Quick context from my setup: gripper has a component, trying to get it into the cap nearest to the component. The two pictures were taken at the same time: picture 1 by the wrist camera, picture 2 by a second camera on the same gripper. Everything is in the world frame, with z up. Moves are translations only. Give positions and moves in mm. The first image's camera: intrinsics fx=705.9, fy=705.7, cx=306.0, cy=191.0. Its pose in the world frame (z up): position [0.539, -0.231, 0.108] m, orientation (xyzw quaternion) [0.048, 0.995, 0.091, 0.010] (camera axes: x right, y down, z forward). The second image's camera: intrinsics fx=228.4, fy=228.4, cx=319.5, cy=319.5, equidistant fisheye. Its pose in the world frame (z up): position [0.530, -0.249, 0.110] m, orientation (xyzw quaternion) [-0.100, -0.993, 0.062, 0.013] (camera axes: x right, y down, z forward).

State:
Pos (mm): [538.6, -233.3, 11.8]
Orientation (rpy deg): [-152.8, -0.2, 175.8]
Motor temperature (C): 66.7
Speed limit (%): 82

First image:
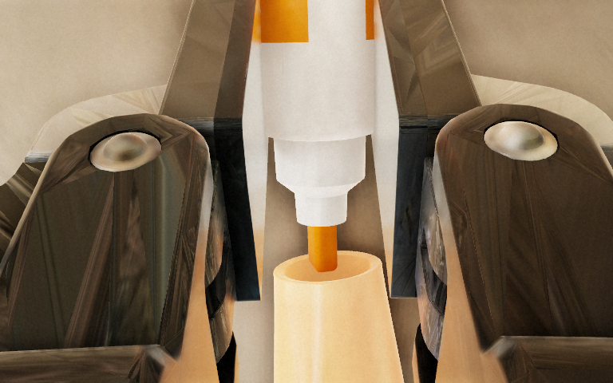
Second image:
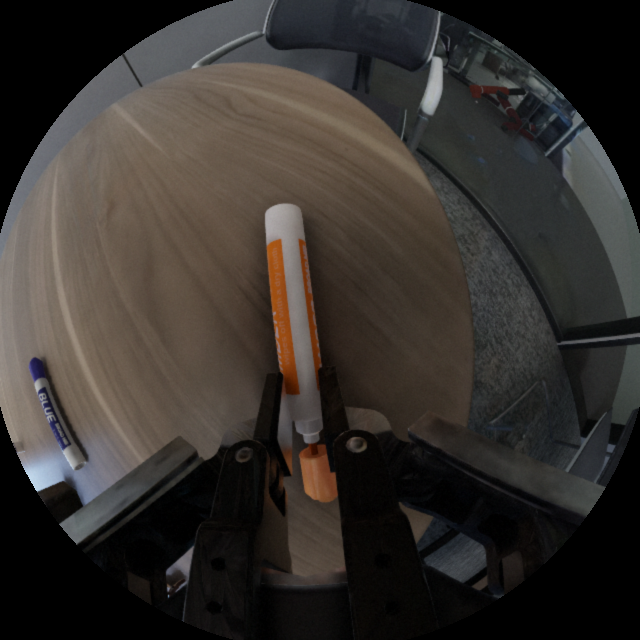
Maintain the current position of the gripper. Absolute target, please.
[538.6, -233.3, 11.8]
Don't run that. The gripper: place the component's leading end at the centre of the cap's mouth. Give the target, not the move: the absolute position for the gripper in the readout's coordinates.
[538.0, -232.6, 8.8]
